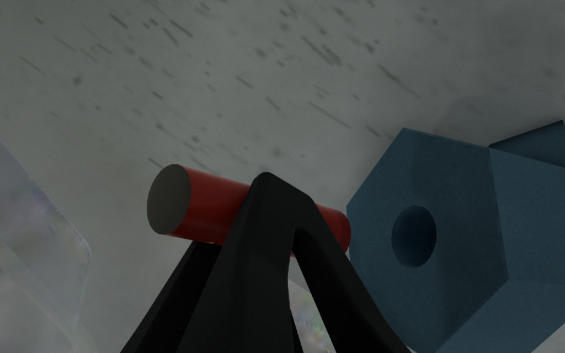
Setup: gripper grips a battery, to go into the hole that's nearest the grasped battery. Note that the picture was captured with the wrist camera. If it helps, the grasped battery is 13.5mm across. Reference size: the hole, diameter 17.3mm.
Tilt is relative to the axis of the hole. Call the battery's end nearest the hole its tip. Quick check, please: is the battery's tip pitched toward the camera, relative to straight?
No
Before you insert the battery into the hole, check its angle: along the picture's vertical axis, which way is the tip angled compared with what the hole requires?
Down
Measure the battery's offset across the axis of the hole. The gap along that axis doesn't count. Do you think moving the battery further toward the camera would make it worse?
Yes
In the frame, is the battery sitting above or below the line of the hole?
Below
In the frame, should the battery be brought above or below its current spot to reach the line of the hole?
Above
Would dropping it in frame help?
No
